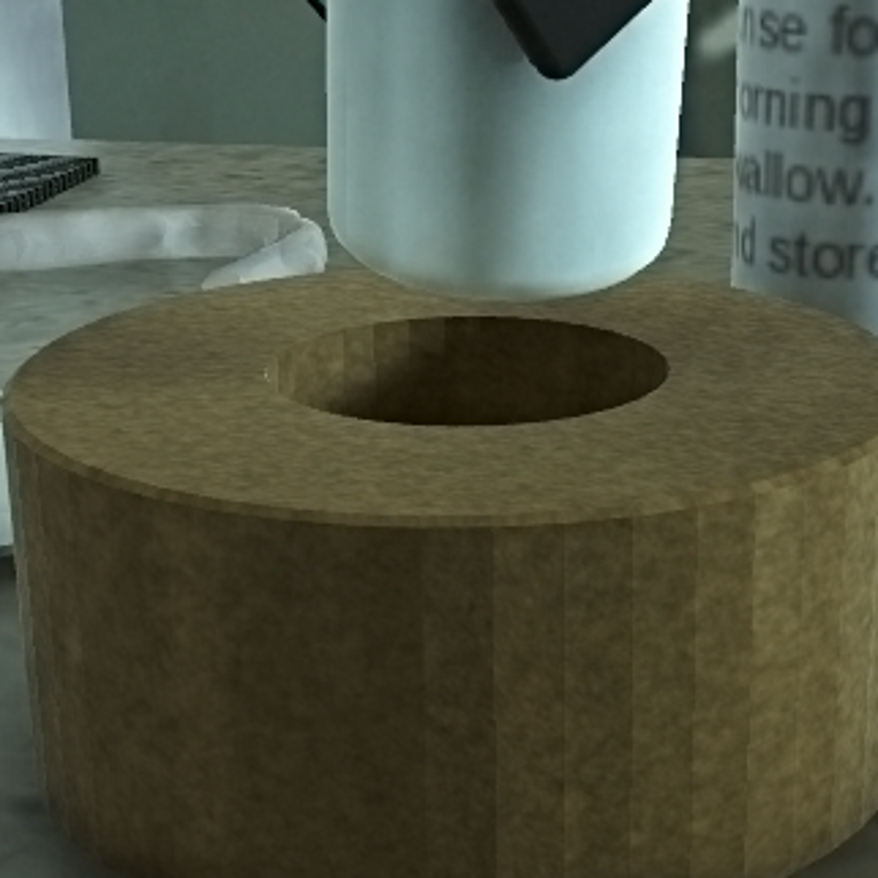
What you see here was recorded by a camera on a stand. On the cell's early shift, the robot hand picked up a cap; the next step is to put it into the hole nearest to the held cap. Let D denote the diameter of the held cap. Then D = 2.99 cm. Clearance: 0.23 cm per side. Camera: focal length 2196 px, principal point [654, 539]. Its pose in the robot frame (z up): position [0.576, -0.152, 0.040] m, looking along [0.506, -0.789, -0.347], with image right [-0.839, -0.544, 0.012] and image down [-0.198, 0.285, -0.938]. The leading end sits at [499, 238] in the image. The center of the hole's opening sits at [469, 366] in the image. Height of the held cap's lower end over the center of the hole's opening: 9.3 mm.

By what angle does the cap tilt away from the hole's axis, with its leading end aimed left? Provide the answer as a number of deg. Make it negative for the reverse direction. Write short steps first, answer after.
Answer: Leading end at [499, 238]
10 mm back along its center line: [503, 130]
If it were straight, that would be at [497, 124]
The difference has a component of 5.2 px right
At about 11.62 px/mm, that's 5.2 / 11.62 = 0.4 mm
Its back end leans asin(0.4 / 10) = 2° that way, so its leading end points left
Answer: 2
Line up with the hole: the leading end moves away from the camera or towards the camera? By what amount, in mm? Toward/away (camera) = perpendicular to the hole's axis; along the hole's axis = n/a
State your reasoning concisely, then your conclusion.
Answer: Leading end at [499, 238], hole at [469, 366]
Gap along the axis ≈ 9.3 mm
Pushed straight in, it lands at [500, 340]
Its miss has a component of 25.9 px away from the camera
Scale that way ≈ 3.04 px/mm
Offset = 25.9 / 3.04 = 8.5 mm
Answer: Towards, 8.5 mm
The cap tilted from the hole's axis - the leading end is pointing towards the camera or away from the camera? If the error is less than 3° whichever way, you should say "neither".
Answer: Away
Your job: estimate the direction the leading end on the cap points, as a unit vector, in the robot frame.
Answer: [0.15, -0.12, -0.98]
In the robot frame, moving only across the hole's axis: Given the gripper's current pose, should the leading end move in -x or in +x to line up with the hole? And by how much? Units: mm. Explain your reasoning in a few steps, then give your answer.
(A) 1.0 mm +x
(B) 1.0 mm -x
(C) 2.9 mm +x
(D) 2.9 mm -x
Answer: Move right ≈ -2.8 mm, along [-0.80, -0.61, 0.00]
Move away from the camera ≈ -8.5 mm, along [0.61, -0.80, 0.00]
x: -2.8 × -0.8 + -8.5 × 0.61 = -2.9 mm
Answer: D
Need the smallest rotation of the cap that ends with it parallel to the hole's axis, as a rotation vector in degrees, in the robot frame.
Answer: [7, 9, 0]
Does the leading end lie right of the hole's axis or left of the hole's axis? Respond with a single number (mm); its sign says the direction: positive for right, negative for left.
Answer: 2.8
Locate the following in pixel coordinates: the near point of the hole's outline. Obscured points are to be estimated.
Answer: [468, 426]
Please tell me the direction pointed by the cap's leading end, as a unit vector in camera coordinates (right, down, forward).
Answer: [-0.07, 0.86, 0.51]
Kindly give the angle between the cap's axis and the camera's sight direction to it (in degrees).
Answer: 67°
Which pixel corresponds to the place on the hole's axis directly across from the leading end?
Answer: [467, 260]
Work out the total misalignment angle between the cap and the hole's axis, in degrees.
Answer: 11°
